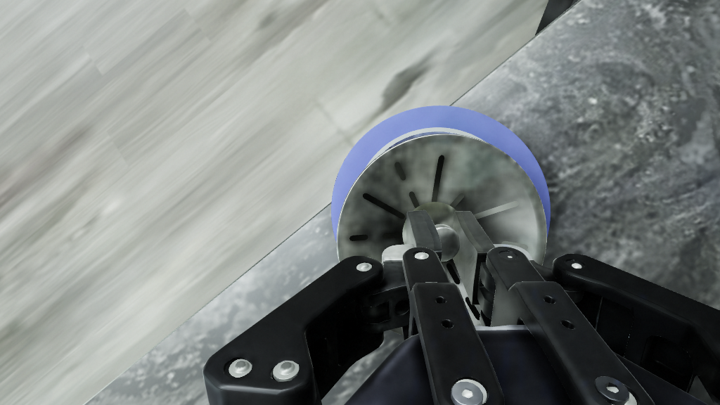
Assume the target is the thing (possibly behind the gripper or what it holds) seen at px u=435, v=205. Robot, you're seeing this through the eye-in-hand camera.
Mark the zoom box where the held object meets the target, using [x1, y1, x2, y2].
[320, 30, 670, 380]
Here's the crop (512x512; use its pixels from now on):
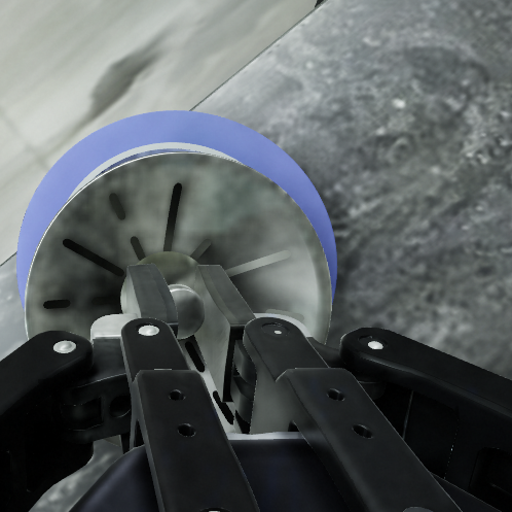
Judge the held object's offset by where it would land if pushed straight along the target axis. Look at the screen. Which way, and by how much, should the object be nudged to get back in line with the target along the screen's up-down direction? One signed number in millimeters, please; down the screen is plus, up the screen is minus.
-14.9 mm
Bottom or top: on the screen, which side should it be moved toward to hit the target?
top
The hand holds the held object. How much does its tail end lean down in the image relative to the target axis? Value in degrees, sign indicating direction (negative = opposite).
+18
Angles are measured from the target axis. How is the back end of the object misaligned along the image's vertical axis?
Tilted down
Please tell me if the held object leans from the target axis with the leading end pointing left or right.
left
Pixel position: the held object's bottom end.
(166, 296)
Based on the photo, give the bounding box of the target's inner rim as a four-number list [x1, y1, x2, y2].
[56, 150, 288, 374]
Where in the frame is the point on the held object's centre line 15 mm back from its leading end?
(177, 306)
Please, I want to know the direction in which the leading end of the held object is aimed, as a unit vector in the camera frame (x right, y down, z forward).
[-0.03, -0.12, 0.99]
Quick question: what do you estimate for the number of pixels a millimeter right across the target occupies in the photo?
3.0
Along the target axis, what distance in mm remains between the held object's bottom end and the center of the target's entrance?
Hard to tell when looking along the axis: about 12 to 33 mm. A look from the side would help.
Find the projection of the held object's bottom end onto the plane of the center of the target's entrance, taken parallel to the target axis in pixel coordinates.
(166, 302)
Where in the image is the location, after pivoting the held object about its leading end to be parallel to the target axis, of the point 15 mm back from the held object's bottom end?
(165, 290)
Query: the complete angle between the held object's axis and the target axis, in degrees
21
